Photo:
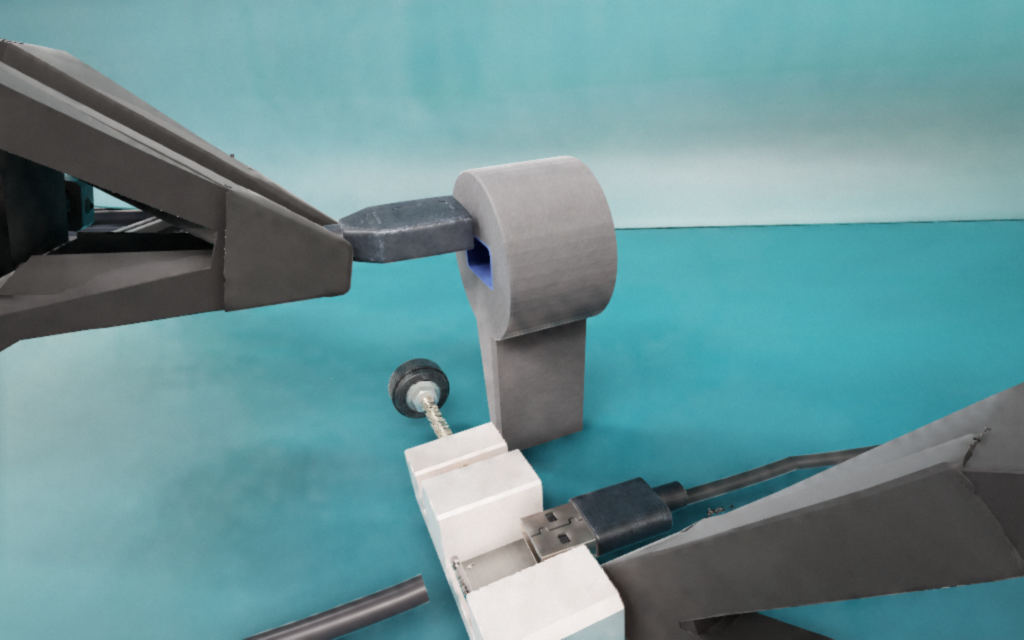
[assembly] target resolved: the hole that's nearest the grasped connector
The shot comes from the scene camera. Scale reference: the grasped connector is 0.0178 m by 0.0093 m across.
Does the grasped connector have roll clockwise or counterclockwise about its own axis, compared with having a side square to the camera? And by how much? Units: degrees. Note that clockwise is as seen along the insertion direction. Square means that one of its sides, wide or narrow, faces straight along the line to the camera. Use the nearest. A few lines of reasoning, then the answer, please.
Across its leading end, its midline runs from (463, 203) to (464, 237)
Square to the camera, that would run from (461, 202) to (467, 238)
So it's rolled about 23° clockwise
So: 23° clockwise
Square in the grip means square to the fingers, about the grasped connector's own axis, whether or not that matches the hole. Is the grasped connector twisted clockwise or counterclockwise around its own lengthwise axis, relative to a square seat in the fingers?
Clockwise
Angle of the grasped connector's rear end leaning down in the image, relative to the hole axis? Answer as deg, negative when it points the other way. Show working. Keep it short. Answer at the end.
Leading end at (464, 221)
20 mm back along its center line: (386, 232)
If it were straight, that would be at (387, 234)
The difference has a component of 1.7 px up in the image
At about 4.13 px/mm, that's 1.7 / 4.13 = 0.4 mm
Its rear end leans asin(0.4 / 20) = 1° that way, so its leading end points down in the image
So: -1
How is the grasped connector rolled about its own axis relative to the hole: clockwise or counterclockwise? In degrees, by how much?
7° clockwise
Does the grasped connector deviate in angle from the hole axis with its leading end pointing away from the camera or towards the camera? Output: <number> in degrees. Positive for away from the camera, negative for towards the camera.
1
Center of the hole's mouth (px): (477, 257)
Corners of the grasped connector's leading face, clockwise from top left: (452, 192), (474, 215), (476, 250), (454, 225)
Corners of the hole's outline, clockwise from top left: (464, 228), (489, 248), (492, 289), (468, 265)
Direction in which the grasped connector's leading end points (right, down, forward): [0.92, -0.21, 0.33]
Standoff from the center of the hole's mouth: 1.5 mm
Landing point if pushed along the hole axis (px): (469, 220)
